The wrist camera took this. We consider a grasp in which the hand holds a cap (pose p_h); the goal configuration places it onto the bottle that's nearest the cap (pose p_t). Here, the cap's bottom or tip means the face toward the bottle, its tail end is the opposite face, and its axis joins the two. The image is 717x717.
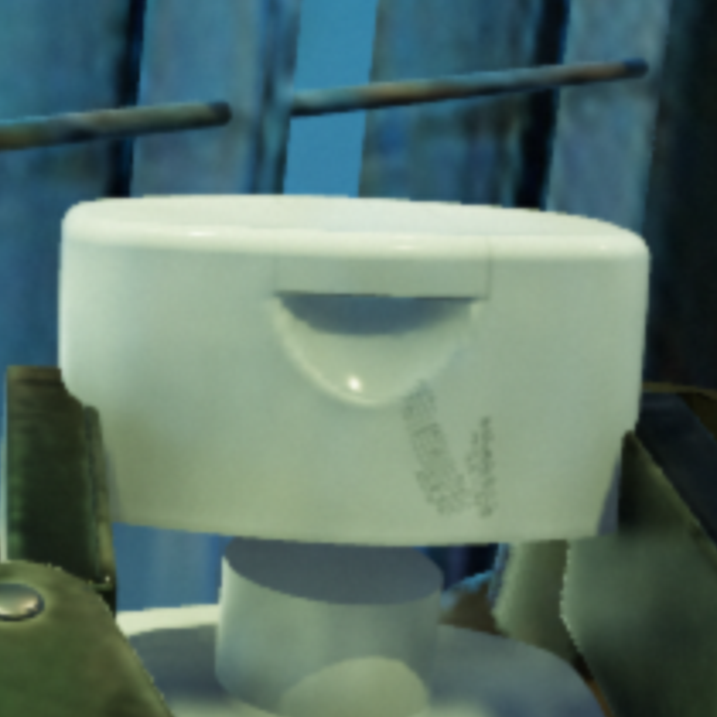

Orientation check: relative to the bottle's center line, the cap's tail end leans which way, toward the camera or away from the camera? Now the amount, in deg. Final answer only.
Away, 5°
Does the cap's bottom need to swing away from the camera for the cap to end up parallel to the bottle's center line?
Yes
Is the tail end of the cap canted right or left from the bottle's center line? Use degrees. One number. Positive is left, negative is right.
2
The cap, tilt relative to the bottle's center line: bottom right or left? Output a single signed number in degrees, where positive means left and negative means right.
-2
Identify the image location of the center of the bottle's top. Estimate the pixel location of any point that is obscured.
(332, 560)
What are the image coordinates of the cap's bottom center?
(336, 496)
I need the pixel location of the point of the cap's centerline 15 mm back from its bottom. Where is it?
(344, 316)
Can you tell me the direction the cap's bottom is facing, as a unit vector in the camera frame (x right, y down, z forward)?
[-0.03, 1.00, 0.09]
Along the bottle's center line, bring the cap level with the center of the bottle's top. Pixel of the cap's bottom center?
(330, 561)
